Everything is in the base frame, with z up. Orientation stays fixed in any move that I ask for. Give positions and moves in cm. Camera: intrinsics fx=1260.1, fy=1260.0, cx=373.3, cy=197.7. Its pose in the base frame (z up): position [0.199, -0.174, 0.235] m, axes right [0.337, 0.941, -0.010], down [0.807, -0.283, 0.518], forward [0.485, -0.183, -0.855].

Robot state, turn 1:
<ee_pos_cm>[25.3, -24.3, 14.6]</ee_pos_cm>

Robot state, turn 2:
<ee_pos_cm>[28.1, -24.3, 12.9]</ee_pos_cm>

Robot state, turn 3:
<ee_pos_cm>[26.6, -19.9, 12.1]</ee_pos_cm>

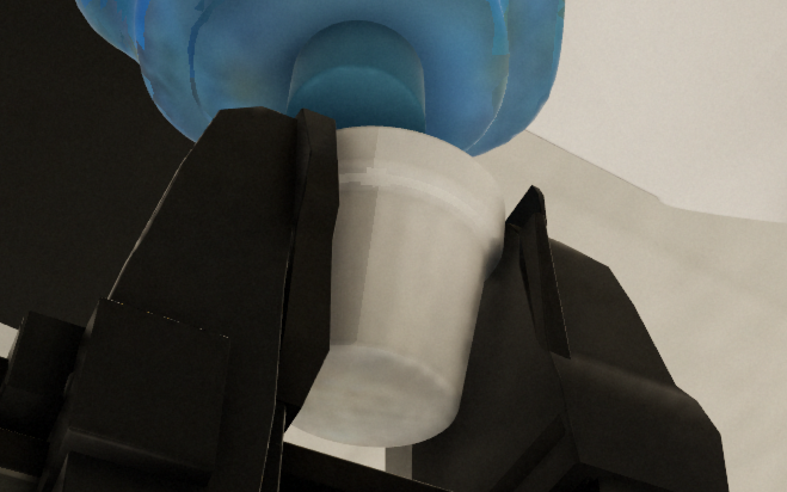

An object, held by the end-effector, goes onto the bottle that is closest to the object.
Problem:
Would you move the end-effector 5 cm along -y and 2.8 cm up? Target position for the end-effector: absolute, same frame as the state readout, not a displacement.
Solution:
[26.6, -24.9, 14.9]
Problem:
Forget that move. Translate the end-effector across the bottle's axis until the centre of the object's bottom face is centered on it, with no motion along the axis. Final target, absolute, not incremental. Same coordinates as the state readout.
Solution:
[26.1, -20.1, 12.1]
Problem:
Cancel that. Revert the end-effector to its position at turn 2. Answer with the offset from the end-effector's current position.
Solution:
[1.5, -4.4, 0.8]
